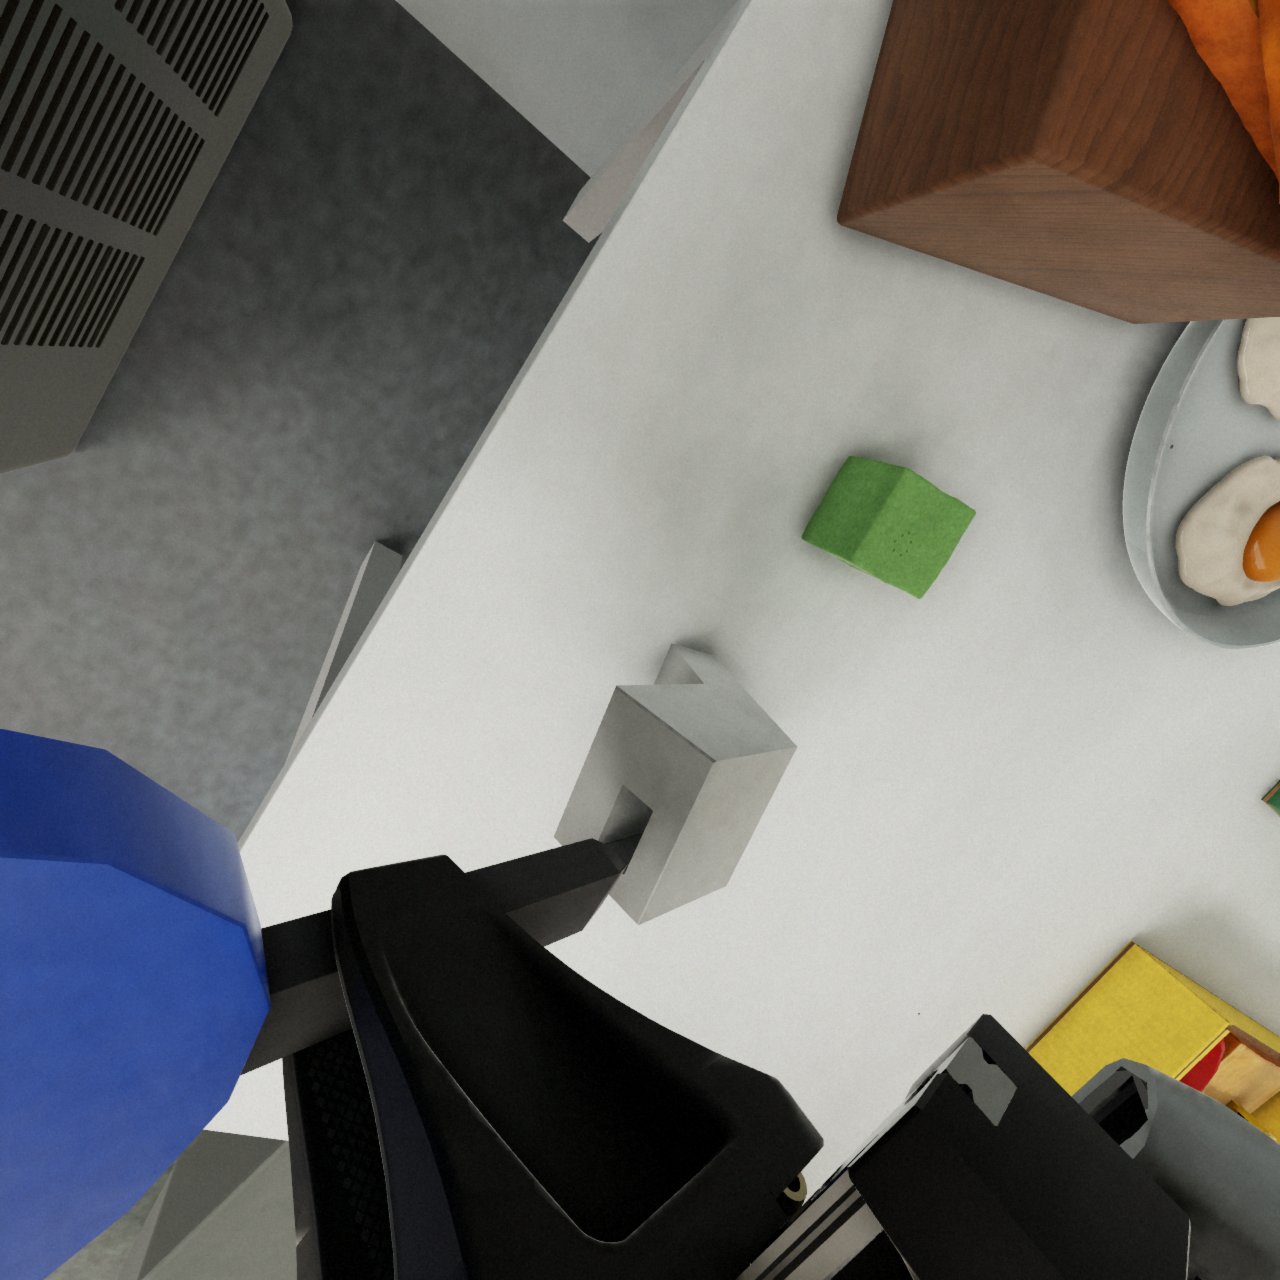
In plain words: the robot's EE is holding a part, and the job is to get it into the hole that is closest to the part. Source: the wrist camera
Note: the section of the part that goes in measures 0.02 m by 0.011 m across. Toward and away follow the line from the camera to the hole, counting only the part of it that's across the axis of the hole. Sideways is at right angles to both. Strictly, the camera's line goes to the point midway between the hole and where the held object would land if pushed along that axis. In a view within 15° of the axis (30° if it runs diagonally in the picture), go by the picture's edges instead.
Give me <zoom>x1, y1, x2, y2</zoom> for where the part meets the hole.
<zoom>510, 710, 760, 960</zoom>
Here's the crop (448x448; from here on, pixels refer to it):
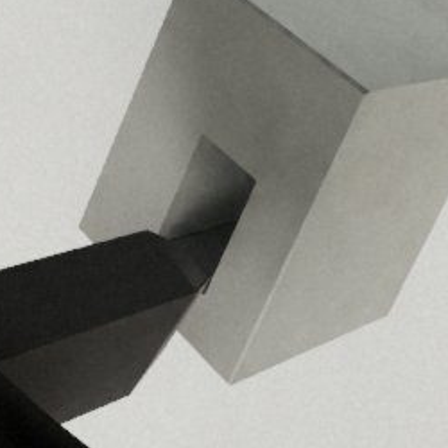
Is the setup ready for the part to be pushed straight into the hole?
No. Twist the part 7.8 degrees counterclockwise, as seen from its back end. Move the part 10.1 mm up in the image and 4.2 mm farther from the camera. Then slide it straight in.
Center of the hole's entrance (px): (203, 214)
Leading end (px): (177, 298)
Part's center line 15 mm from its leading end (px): (99, 325)
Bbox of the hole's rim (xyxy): [153, 132, 256, 296]
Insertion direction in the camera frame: [0.64, 0.04, 0.77]
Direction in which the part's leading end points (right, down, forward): [0.63, 0.04, 0.78]
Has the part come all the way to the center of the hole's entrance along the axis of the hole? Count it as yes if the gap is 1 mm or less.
No
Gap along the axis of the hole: 14.0 mm
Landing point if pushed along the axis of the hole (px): (242, 276)
